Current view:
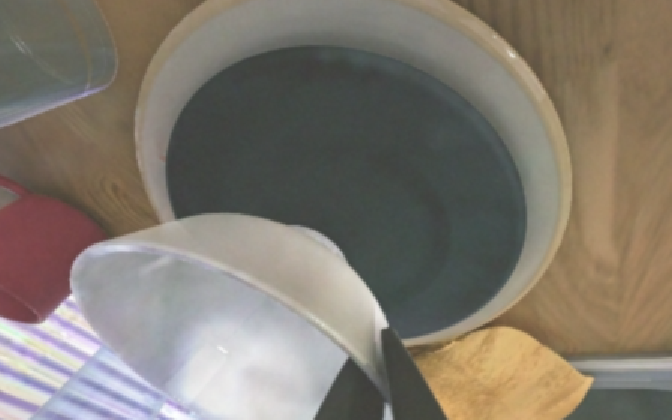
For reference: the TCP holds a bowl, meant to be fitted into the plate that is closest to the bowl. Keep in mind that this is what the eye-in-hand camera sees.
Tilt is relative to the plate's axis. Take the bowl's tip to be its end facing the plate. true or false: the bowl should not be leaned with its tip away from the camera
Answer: true

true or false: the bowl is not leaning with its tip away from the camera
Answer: false

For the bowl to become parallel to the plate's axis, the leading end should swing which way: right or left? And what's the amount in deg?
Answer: 7 degrees left

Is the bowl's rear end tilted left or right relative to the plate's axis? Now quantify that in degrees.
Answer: 7 degrees left

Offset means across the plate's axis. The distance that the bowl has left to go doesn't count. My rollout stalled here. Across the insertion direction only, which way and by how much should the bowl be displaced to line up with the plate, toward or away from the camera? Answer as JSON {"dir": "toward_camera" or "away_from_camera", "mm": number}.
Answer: {"dir": "toward_camera", "mm": 14}

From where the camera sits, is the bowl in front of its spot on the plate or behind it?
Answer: behind

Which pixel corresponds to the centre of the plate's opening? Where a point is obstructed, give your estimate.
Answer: [335, 253]

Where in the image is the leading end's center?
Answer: [305, 264]

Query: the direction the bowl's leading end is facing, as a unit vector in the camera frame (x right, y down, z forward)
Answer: [0.29, -0.58, 0.76]

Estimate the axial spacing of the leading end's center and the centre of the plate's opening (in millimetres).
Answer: 6
